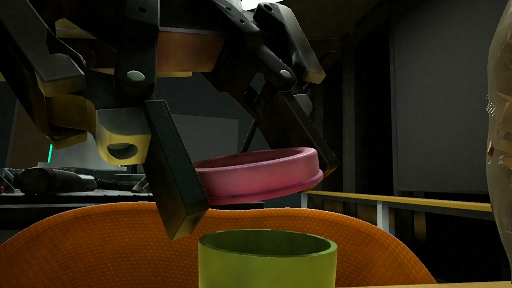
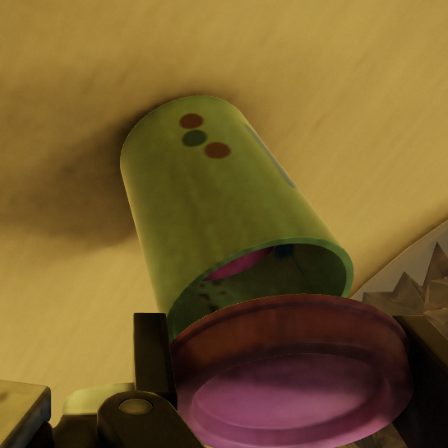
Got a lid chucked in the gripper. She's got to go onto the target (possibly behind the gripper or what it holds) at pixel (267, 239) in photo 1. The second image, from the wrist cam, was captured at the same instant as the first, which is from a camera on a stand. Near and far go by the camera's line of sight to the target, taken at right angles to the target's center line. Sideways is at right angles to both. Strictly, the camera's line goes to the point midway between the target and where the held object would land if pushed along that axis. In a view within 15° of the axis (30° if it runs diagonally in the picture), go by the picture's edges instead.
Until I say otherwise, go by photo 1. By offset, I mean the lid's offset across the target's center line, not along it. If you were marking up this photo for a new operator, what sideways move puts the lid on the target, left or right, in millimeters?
Right, 5.9 mm
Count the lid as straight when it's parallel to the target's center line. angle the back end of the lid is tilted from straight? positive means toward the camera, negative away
+11°
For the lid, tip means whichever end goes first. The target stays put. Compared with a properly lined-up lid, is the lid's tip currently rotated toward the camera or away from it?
The tip is rotated 11° away from the camera.
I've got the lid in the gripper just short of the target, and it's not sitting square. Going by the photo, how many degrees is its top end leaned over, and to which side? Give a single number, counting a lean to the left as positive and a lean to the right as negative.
10°
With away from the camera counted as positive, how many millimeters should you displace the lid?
-2.5 mm
